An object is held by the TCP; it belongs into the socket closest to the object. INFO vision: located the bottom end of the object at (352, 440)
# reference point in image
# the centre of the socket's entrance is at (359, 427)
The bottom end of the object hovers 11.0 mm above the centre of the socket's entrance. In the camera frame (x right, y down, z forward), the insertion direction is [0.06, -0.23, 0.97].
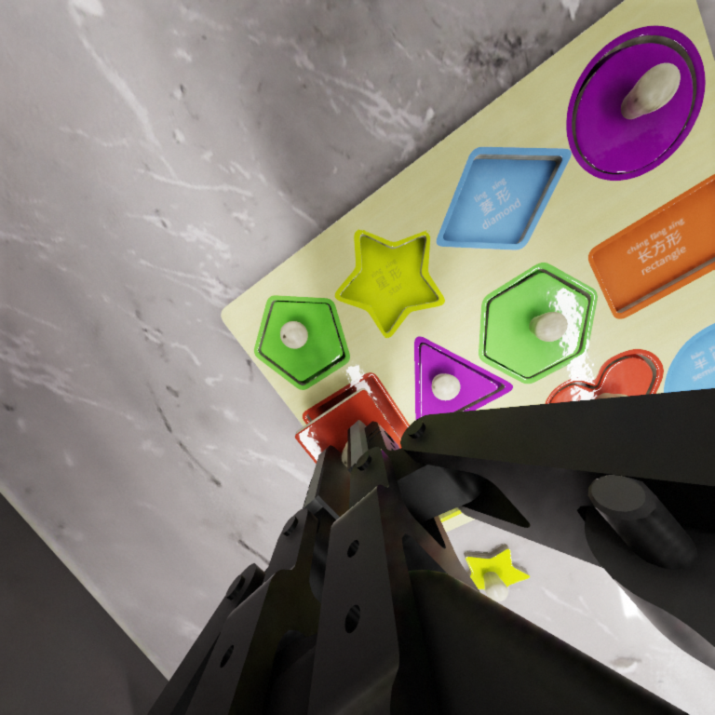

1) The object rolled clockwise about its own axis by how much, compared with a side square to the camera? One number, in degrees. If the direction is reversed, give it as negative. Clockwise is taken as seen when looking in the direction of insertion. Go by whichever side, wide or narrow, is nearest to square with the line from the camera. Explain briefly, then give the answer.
Across its leading end, its midline runs from (318, 462) to (385, 417)
Square to the camera, that would run from (311, 448) to (391, 432)
So it's rolled about 25° counterclockwise
Final answer: -25
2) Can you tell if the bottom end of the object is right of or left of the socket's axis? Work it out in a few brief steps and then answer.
Leading end at (352, 440), socket at (359, 427)
Gap along the axis ≈ 11.0 mm
Pushed straight in, it lands at (353, 428)
Its miss has a component of 5.5 px left
Scale that way ≈ 1.79 px/mm
Offset = 5.5 / 1.79 = 3.1 mm
Final answer: left
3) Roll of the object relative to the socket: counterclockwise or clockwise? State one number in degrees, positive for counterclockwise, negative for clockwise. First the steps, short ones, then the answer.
Across its leading end, its midline runs from (318, 462) to (385, 417)
Matched to the socket, that would run from (318, 462) to (385, 417)
So it's rolled about 0°
Final answer: 0
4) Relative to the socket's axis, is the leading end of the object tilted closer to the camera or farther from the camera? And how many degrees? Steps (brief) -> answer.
If it were straight, the object would be seen about 33° from end-on
It's seen about 31° from end-on
Its tail end leans 33 - 31 = 2° closer to the camera, so its leading end points farther from the camera
Final answer: farther, 2 degrees
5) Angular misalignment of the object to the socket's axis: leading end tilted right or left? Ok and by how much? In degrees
left, 9 degrees
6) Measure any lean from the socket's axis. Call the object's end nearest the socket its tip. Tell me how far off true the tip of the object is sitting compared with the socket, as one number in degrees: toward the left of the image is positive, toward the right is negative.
9°
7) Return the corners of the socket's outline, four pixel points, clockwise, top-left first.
(304, 415), (371, 374), (414, 439), (348, 474)
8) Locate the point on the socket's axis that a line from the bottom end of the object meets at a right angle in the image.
(358, 438)
